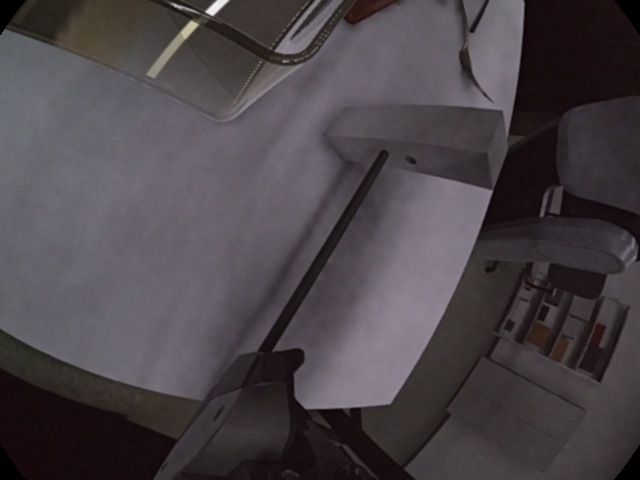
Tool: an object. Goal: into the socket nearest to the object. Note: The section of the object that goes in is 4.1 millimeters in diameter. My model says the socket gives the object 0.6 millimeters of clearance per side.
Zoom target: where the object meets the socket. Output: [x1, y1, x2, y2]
[320, 100, 450, 230]
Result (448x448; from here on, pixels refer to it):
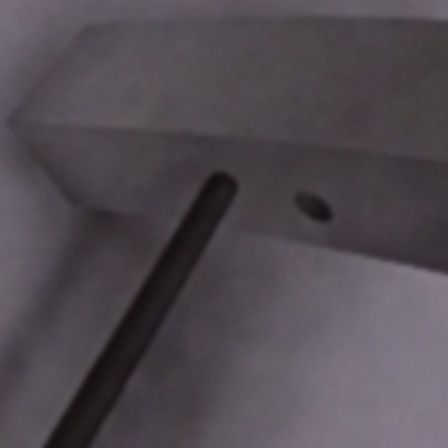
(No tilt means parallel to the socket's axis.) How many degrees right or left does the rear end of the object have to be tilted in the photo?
3° left.
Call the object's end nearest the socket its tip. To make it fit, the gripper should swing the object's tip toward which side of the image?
Right
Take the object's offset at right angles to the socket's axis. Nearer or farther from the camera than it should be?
nearer
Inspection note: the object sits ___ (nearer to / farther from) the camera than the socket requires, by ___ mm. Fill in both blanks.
Nearer to, 5 mm
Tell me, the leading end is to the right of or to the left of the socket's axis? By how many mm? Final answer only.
11 mm left
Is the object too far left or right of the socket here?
left
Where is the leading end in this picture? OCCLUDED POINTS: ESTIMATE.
[226, 177]
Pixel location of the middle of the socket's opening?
[313, 207]
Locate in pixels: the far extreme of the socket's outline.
[306, 216]
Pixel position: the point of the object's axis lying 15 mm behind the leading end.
[167, 277]
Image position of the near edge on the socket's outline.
[320, 198]
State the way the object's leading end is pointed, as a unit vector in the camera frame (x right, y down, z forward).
[0.52, -0.85, 0.11]
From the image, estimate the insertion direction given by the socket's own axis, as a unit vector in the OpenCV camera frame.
[0.57, -0.82, 0.11]
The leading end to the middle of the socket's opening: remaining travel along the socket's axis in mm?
7 mm
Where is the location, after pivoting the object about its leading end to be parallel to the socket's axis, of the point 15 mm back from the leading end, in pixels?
[161, 273]
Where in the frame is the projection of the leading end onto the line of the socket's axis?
[289, 245]
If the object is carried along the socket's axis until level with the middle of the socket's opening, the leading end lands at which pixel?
[252, 139]
